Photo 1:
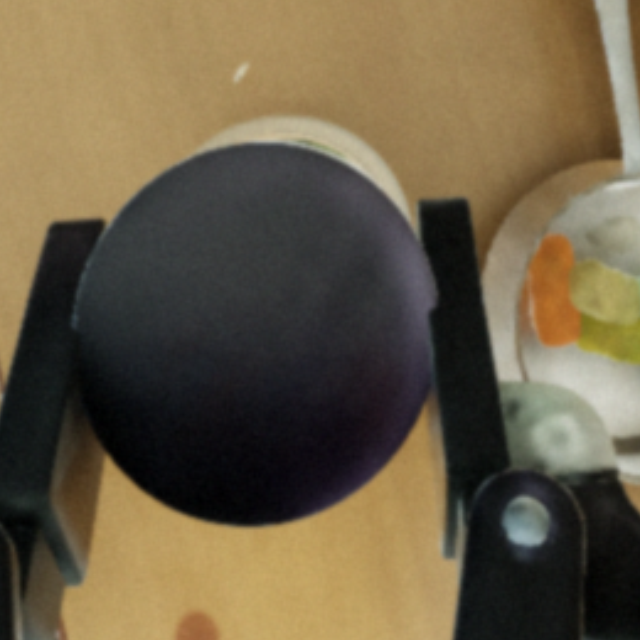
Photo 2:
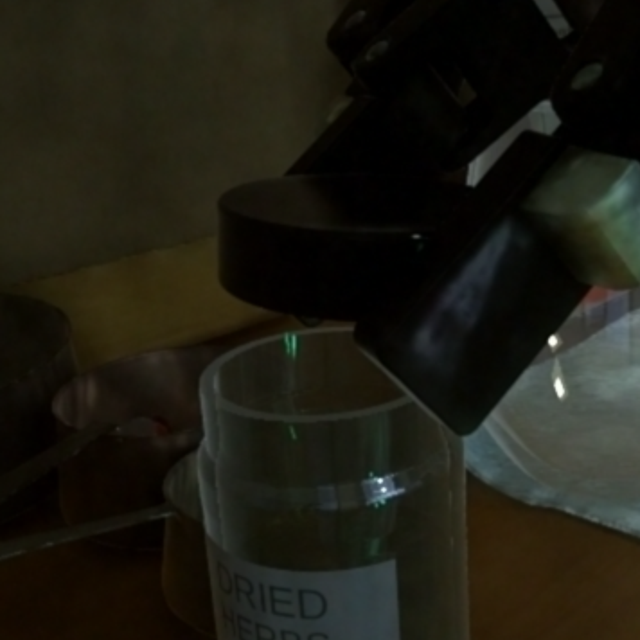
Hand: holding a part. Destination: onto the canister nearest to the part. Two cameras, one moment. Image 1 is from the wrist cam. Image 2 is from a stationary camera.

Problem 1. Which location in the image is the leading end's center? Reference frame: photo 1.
(265, 311)

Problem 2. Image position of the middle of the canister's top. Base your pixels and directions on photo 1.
(280, 250)

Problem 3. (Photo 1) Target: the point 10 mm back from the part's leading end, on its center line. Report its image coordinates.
(258, 326)

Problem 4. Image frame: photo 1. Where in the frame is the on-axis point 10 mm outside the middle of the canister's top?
(277, 253)

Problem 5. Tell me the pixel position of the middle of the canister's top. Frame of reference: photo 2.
(326, 368)

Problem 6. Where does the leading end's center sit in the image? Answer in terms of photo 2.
(365, 276)

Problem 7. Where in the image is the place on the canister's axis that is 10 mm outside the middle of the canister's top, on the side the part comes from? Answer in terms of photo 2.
(321, 307)

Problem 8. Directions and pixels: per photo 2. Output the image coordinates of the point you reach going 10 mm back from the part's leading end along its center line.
(367, 212)

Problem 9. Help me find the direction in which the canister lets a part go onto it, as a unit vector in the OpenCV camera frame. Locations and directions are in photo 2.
[0.04, 0.96, 0.29]

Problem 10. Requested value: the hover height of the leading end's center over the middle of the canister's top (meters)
0.0139

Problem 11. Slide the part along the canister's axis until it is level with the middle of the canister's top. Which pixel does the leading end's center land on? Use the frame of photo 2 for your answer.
(370, 361)

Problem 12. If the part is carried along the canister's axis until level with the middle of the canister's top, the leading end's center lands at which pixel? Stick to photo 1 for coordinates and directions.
(270, 301)

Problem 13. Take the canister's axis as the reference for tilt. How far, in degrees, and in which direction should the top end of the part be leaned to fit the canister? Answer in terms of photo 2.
5° to the left

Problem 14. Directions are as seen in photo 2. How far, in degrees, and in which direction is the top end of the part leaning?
5° to the right

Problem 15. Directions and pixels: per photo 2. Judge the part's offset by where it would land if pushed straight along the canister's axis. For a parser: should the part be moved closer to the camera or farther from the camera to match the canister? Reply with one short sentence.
It should be moved closer to the camera.

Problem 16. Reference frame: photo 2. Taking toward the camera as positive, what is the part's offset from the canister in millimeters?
-1.5 mm

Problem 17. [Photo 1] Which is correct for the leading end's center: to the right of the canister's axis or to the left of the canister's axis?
left

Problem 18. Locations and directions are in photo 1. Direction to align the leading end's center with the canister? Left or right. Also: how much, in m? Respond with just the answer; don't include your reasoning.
0.0012 m right

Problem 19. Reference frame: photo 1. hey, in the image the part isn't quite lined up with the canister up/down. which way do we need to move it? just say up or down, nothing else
up

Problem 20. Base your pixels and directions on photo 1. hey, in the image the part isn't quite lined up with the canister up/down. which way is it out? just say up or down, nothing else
down

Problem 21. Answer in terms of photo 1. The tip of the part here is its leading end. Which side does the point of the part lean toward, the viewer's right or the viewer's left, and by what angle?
The viewer's right, 2°

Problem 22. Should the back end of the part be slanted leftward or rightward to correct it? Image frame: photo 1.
It should be slanted rightward.
